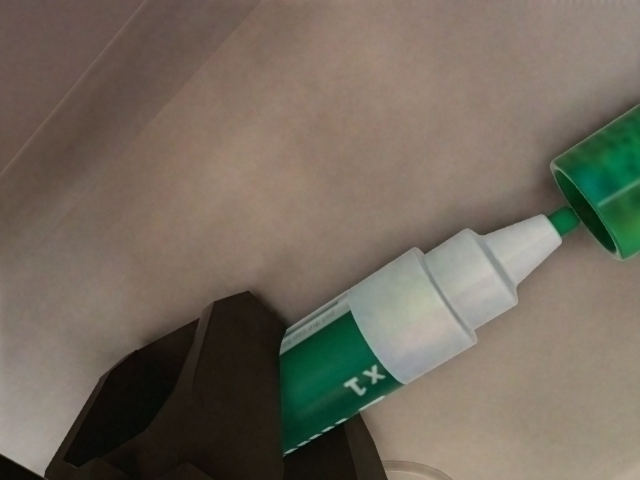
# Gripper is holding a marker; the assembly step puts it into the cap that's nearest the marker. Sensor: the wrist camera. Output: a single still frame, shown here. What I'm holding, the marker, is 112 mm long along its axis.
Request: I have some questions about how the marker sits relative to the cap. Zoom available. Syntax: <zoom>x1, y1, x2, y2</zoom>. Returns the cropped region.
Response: <zoom>320, 100, 640, 420</zoom>
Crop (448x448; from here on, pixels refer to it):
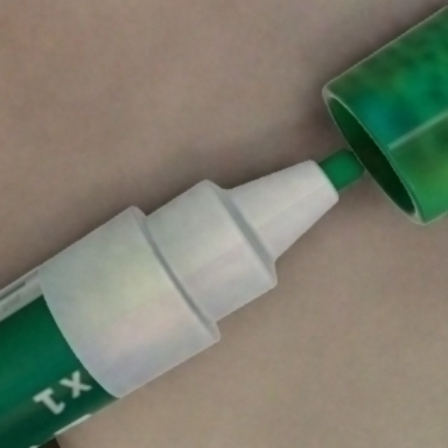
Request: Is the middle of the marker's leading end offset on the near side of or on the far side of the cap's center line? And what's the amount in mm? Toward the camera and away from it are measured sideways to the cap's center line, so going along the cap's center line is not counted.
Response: 2.2 mm to the far side
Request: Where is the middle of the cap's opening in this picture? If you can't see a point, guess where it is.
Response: [369, 155]
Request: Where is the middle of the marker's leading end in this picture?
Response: [356, 159]
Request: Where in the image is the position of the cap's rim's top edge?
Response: [328, 98]
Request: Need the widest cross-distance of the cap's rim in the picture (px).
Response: 142
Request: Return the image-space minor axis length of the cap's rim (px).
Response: 21
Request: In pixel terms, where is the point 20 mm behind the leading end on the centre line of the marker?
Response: [191, 261]
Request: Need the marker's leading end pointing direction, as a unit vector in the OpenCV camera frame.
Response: [0.80, -0.55, -0.23]
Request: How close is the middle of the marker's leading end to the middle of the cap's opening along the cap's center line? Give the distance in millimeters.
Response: 1.0 mm
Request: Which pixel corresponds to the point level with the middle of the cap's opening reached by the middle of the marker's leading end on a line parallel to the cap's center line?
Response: [364, 154]
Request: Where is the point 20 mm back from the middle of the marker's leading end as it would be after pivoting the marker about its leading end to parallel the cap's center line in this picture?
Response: [190, 260]
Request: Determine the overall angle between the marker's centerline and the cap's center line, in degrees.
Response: 1
